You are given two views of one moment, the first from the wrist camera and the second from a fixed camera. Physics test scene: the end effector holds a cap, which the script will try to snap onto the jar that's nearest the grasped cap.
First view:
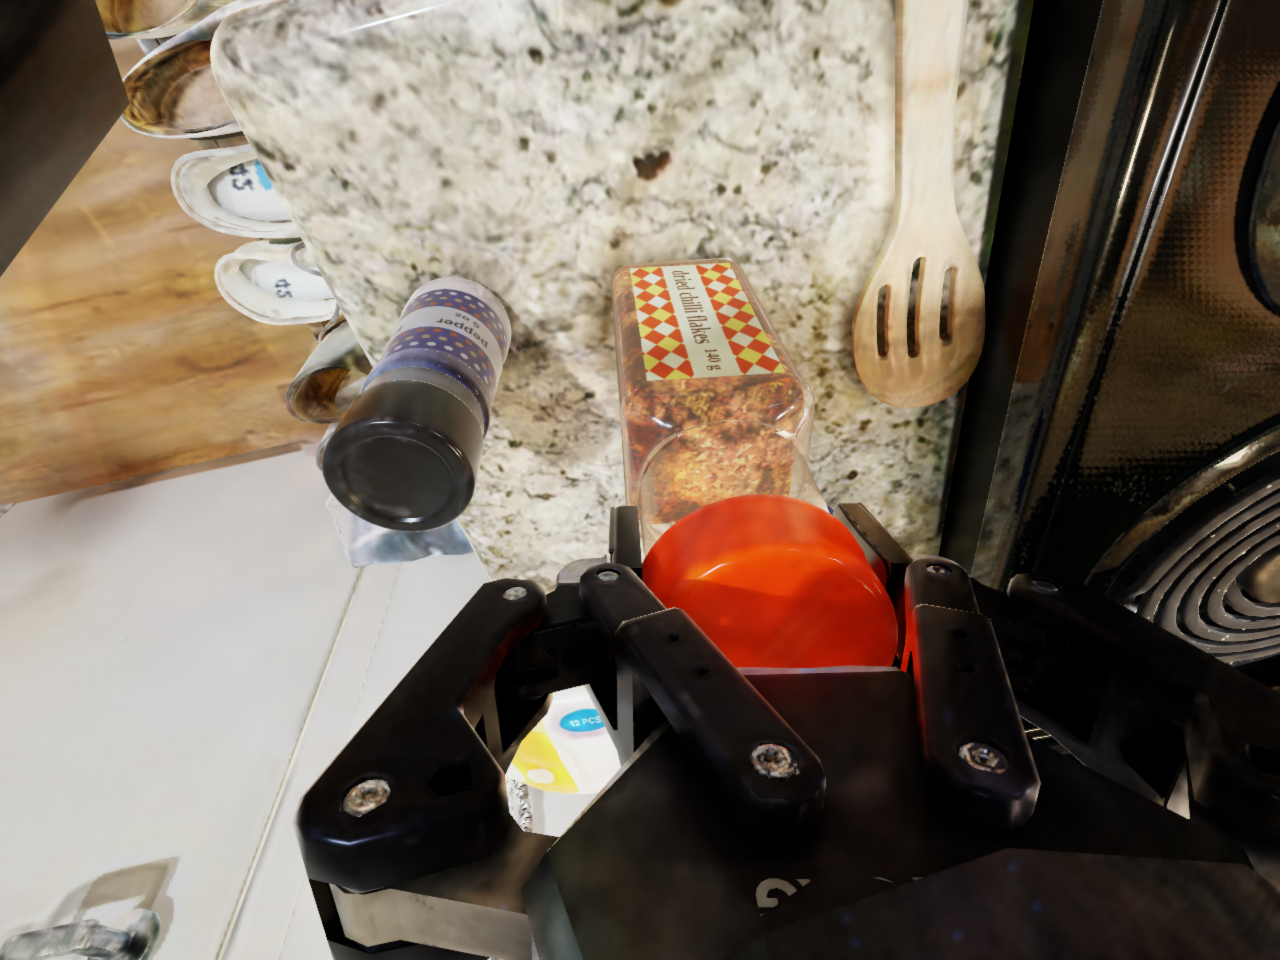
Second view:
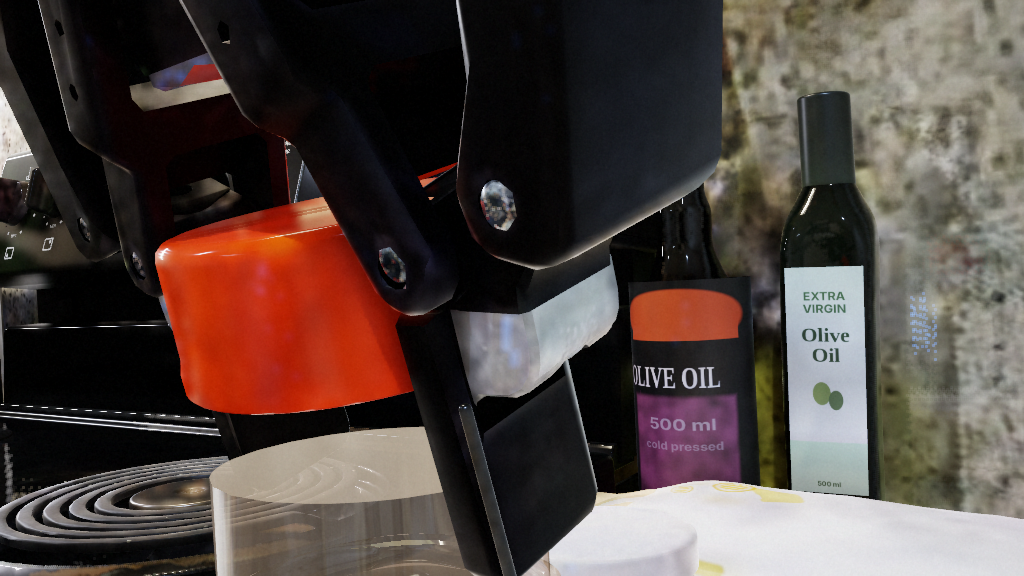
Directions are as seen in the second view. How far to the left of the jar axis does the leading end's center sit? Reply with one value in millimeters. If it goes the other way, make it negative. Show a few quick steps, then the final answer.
Leading end at (377, 343), jar at (380, 456)
Gap along the axis ≈ 17.6 mm
Pushed straight on, it lands at (383, 456)
Its miss has a component of 2.7 px to the right
Scale that way ≈ 6.48 px/mm
Offset = 2.7 / 6.48 = 0.4 mm
So: -0.4
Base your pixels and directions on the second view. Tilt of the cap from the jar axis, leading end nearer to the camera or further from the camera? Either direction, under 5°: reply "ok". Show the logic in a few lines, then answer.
If it were straight, the cap would be seen about 86° from end-on
It's seen about 76° from end-on
Its tail end leans 86 - 76 = 10° nearer to the camera, so its leading end points further from the camera
So: Further
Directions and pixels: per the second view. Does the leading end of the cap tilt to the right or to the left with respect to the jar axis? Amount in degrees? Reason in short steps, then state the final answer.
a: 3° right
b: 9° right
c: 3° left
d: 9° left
Leading end at (377, 343)
10 mm back along its center line: (363, 282)
If it were straight, that would be at (374, 279)
The difference has a component of 10.5 px to the left
At about 6.56 px/mm, that's 10.5 / 6.56 = 1.6 mm
Its tail end leans asin(1.6 / 10) = 9° that way, so its leading end points to the right
So: b
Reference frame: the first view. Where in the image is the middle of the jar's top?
(738, 545)
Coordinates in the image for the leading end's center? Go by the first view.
(750, 596)
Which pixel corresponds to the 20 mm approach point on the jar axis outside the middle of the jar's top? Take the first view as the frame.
(754, 603)
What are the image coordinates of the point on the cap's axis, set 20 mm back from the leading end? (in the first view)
(767, 652)
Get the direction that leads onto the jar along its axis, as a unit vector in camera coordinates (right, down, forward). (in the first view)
[-0.08, -0.63, 0.77]
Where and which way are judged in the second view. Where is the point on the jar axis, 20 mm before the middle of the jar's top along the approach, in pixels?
(373, 328)
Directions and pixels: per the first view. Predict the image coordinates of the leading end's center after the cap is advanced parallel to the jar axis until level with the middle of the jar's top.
(735, 545)
